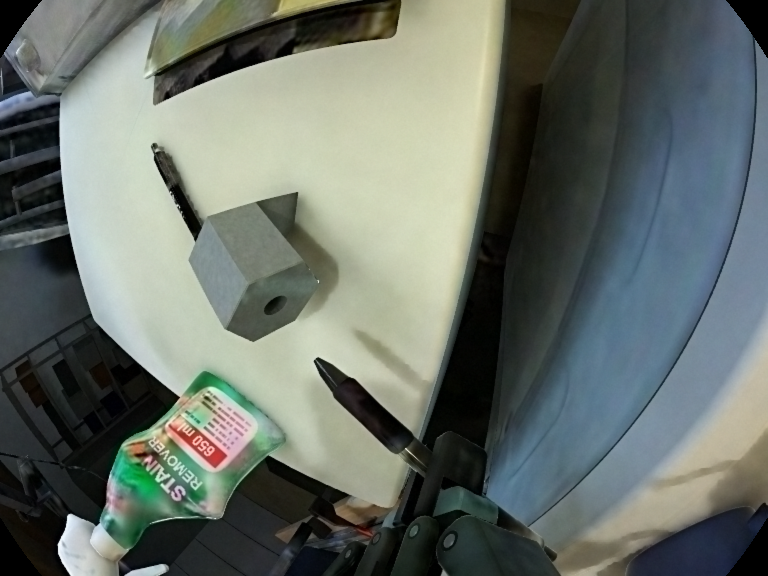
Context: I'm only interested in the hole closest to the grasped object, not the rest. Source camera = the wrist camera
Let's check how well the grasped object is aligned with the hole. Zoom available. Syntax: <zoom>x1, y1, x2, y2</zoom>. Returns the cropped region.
<zoom>230, 250, 460, 480</zoom>
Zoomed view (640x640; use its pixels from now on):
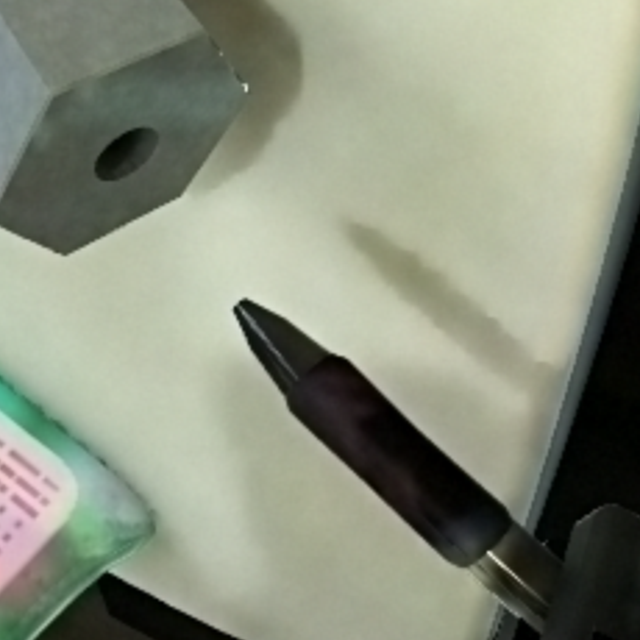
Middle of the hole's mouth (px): (126,154)
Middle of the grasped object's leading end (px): (239,303)
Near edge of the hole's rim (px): (115,138)
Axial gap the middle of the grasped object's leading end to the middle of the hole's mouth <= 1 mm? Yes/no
No
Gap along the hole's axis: 30 mm
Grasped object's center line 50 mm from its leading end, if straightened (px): (474,575)
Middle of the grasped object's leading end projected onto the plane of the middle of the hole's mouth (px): (126,155)
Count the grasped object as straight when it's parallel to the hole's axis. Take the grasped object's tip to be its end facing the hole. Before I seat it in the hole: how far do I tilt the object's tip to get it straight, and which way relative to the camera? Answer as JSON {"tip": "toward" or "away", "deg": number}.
{"tip": "away", "deg": 4}
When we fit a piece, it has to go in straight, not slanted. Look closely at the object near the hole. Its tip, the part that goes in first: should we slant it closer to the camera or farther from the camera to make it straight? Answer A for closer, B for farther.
B
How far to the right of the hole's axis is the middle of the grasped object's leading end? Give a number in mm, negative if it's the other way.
0
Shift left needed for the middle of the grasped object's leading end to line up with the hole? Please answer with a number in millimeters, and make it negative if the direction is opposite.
0
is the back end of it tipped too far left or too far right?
right
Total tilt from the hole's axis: 6°
